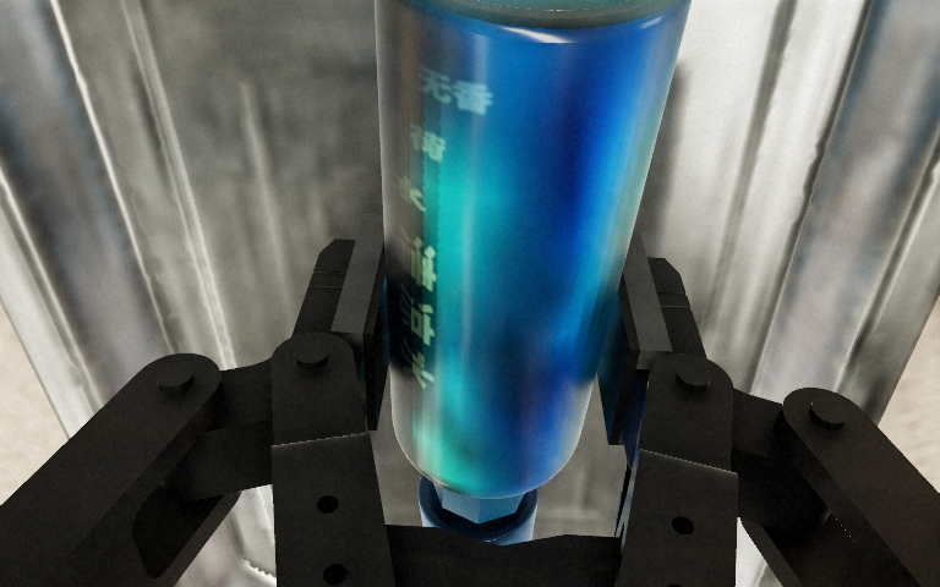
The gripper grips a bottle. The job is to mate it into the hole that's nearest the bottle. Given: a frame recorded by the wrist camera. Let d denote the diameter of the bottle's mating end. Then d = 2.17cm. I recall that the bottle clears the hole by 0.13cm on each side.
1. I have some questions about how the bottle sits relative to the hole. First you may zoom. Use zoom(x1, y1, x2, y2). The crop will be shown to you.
zoom(300, 177, 710, 587)
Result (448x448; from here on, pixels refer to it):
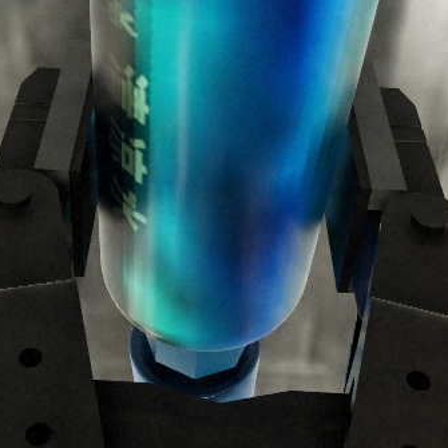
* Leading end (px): [197, 328]
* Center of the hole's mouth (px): [194, 340]
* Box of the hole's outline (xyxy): [138, 297, 250, 389]
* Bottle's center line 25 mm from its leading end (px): [204, 260]
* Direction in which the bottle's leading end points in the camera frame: [-0.05, 0.70, 0.72]
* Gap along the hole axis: 6.3 mm
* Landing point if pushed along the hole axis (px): [197, 347]
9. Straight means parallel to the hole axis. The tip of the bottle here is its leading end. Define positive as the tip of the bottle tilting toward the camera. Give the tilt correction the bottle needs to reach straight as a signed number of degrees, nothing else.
7
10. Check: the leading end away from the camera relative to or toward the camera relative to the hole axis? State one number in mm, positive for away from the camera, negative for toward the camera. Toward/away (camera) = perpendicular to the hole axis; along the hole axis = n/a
-1.7
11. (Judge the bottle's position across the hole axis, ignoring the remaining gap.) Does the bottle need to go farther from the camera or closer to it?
Farther from the camera, by 1.7 mm.
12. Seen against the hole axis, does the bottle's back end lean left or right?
Right
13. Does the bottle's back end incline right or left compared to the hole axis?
Right
